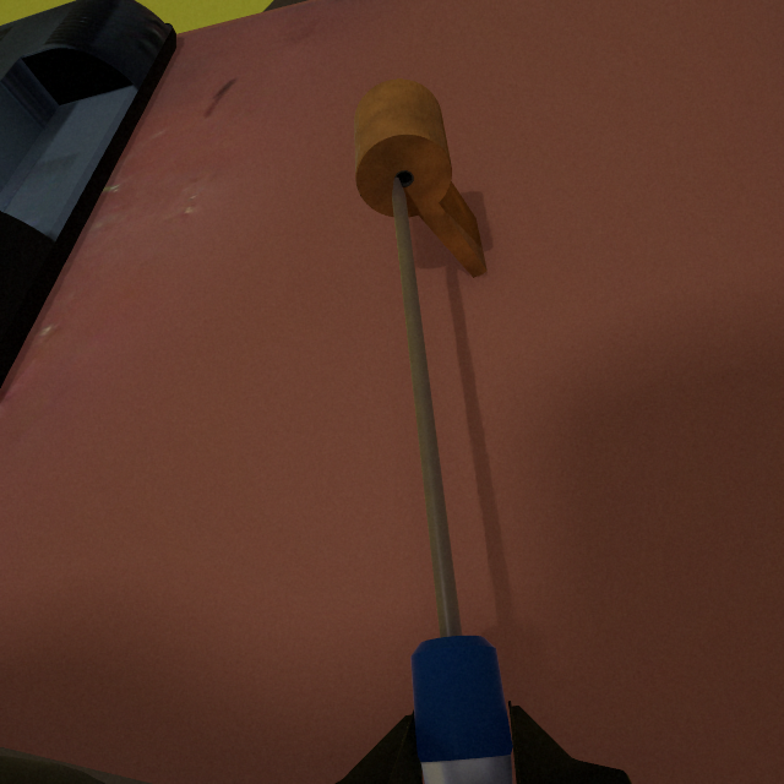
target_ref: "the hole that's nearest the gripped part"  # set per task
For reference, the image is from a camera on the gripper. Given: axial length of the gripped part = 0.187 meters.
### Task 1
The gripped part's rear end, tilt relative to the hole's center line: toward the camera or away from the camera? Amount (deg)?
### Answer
Away, 3 deg
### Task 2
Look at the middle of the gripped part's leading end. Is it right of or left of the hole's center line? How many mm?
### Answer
Left, 2 mm
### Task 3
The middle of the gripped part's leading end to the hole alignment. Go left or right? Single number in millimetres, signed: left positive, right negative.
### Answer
-2
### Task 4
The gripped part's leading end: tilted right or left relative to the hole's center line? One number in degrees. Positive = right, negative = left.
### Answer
-1
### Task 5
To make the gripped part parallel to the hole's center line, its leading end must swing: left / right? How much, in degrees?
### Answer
Right, 1 deg
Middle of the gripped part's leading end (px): [396, 179]
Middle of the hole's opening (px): [404, 178]
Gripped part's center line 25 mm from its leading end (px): [403, 238]
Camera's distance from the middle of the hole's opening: 18.4 cm
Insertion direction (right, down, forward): [-0.05, -0.82, 0.57]
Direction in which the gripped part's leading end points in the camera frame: [-0.07, -0.85, 0.53]
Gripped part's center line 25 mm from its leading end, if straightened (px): [401, 234]
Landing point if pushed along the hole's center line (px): [396, 179]
